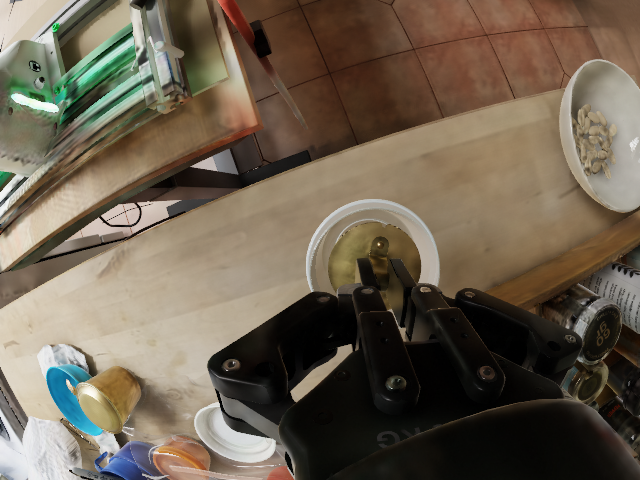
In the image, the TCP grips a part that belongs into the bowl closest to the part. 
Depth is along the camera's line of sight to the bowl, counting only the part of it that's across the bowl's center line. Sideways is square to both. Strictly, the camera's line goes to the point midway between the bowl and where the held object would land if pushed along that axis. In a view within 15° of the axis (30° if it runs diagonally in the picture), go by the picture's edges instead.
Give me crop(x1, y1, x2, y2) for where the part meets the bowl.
crop(220, 120, 480, 380)
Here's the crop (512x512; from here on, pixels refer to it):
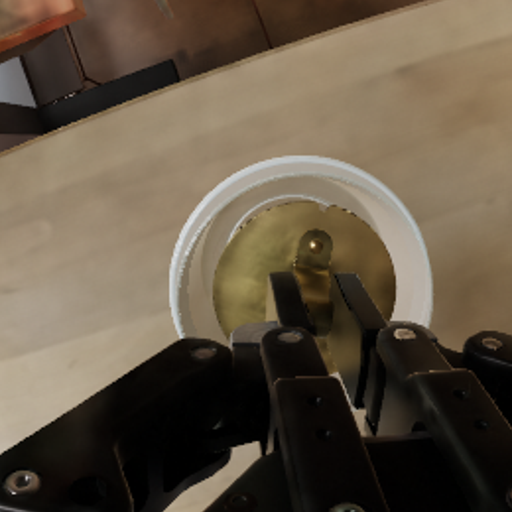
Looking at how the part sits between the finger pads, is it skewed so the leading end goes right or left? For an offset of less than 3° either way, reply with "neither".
Right
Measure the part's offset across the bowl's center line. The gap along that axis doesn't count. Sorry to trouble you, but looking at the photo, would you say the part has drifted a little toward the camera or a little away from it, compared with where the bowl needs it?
toward
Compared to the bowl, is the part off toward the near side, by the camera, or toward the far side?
Toward the near side, 4.3 mm.
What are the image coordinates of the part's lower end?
[305, 292]
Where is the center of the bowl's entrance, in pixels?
[306, 304]
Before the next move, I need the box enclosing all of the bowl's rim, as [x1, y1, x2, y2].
[179, 177, 428, 419]
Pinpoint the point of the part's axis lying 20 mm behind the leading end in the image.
[309, 310]
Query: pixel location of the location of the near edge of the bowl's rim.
[264, 182]
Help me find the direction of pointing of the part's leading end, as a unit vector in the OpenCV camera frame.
[0.11, -0.18, 0.98]
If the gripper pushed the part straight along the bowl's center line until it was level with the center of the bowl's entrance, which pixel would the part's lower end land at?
[304, 291]
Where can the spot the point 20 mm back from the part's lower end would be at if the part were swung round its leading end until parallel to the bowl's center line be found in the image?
[310, 308]
